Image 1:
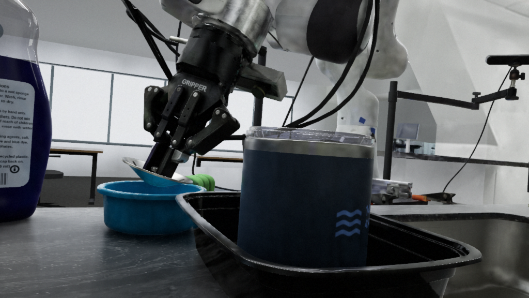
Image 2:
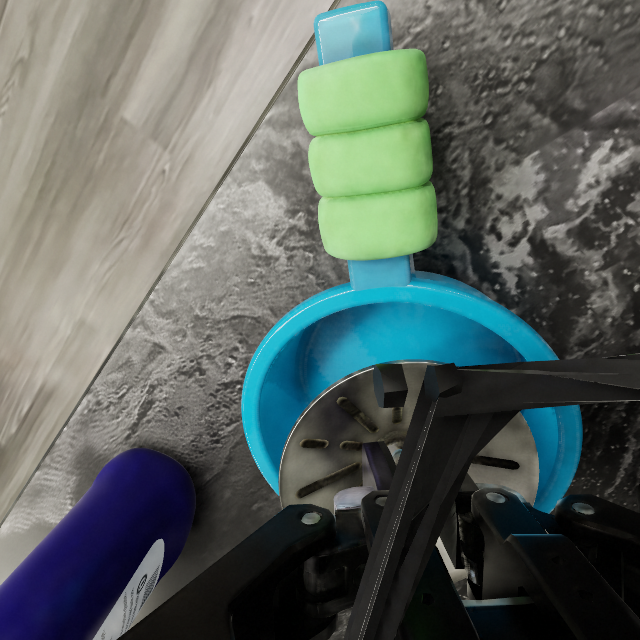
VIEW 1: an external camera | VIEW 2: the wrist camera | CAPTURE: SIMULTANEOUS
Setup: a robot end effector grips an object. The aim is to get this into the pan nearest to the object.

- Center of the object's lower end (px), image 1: [152, 184]
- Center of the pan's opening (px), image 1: [154, 186]
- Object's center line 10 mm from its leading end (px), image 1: [155, 176]
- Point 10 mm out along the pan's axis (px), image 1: [155, 178]
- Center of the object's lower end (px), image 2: [399, 454]
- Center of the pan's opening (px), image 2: [398, 439]
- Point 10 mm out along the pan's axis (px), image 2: [395, 458]
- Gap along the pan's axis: 3 mm
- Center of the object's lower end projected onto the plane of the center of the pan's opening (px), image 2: [399, 449]
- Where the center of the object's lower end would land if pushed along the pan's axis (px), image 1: [152, 187]
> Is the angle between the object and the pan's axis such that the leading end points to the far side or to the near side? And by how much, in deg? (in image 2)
Far side, 11 degrees
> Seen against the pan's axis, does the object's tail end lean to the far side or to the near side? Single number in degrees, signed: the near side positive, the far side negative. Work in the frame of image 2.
11
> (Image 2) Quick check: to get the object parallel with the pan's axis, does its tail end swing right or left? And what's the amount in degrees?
Left, 13 degrees
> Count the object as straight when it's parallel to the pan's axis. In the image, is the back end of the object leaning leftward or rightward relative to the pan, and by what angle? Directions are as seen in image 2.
Rightward, 13°
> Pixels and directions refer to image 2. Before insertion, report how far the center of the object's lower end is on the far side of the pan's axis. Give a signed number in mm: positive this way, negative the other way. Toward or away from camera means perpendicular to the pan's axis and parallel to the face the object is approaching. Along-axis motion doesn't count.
4
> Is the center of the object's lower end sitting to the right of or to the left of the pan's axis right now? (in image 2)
Right
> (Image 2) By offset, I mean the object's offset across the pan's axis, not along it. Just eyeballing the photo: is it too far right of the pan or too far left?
It's too far right.
